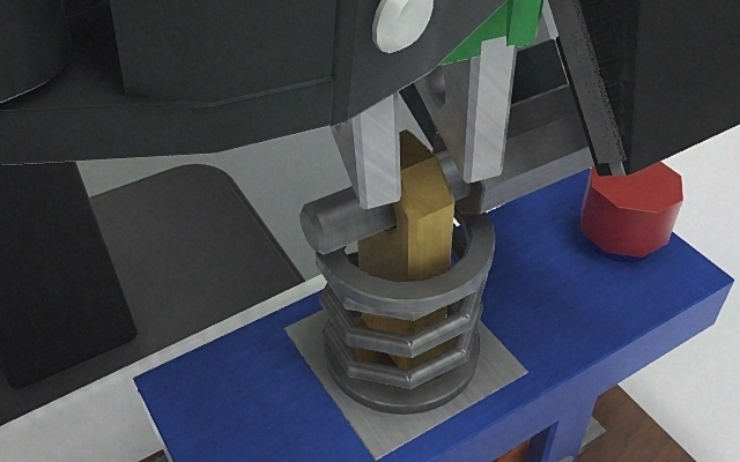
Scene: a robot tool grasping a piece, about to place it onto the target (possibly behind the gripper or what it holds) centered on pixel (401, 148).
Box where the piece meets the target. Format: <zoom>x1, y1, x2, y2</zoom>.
<zoom>270, 10, 580, 320</zoom>
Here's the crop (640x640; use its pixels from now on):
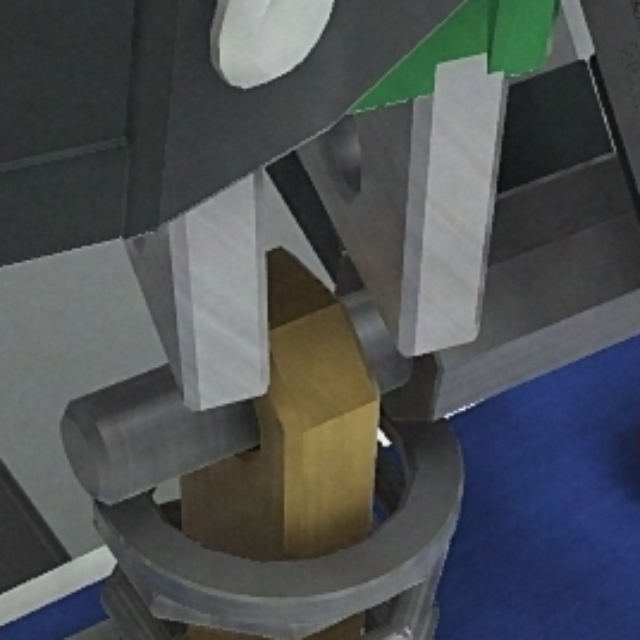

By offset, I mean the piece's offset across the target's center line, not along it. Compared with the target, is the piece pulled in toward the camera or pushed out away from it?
Pulled in

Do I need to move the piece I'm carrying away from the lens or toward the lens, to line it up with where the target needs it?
I need to move it away from the lens.

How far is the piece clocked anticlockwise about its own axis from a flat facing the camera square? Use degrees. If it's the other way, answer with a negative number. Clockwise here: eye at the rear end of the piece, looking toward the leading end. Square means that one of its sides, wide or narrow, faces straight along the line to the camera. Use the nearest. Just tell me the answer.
+17

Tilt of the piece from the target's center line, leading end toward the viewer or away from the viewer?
Away

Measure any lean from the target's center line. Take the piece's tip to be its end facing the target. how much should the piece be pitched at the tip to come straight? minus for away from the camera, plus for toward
+6°

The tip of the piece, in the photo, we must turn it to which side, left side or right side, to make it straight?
left

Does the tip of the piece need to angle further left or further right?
Further left
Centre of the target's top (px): (271, 286)
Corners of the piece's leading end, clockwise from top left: (89, 160), (346, 101), (483, 346), (189, 422)
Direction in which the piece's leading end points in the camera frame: [0.05, 0.63, 0.78]
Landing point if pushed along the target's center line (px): (273, 304)
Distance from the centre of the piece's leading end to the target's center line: 2.0 mm
